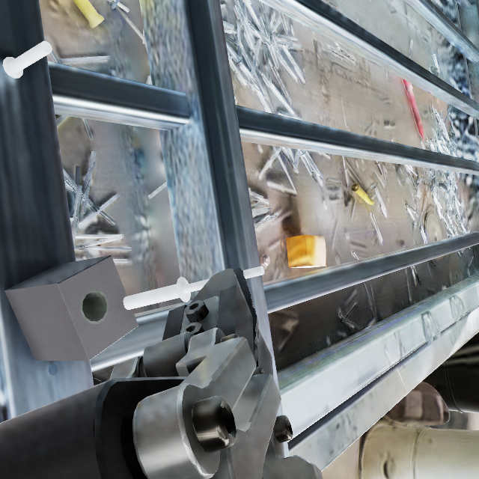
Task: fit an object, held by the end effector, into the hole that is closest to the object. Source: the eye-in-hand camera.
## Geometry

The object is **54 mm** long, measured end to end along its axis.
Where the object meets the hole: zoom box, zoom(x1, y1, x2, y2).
zoom(50, 200, 240, 390)
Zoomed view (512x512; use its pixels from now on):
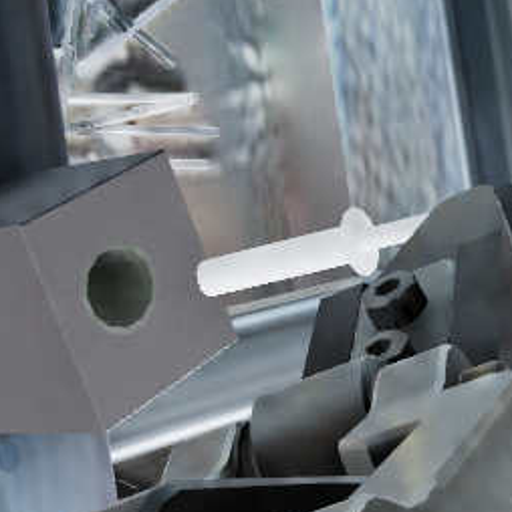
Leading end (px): x=208, y=278
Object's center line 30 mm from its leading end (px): x=399, y=231
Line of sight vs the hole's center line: 37.6°
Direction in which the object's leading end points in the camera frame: [-0.89, 0.25, 0.39]
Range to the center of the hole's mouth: 20.3 cm
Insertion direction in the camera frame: [-0.79, 0.13, 0.59]
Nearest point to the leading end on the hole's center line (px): x=183, y=281
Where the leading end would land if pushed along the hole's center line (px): x=145, y=283
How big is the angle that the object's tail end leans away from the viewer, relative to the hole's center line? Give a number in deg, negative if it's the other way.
12.3
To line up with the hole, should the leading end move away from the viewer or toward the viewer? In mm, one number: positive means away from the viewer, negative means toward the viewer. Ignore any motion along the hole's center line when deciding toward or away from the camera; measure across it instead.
-4.2
